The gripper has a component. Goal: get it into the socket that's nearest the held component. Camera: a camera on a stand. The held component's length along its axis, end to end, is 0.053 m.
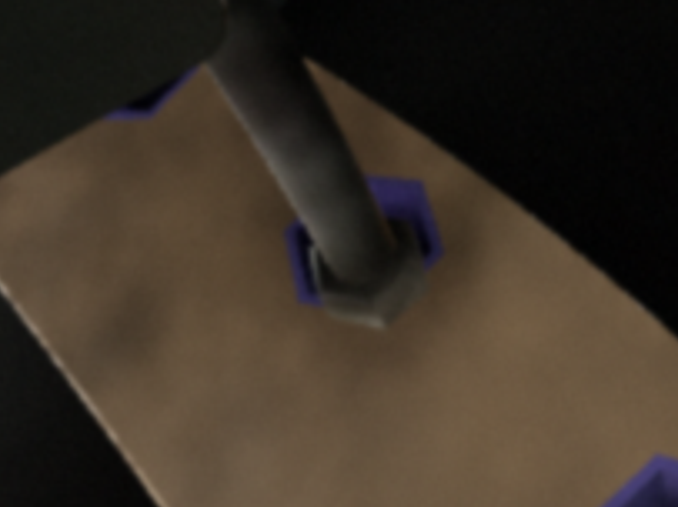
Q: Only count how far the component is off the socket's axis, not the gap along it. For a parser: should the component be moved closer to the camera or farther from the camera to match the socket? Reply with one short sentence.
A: It should be moved farther from the camera.
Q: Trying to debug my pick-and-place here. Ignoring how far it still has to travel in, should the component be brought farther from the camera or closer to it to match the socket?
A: Farther
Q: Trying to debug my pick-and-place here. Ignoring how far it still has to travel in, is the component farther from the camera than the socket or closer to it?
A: Closer
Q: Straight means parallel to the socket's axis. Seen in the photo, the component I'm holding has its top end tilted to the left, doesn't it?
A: No
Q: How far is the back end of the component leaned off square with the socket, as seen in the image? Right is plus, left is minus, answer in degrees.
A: 6°
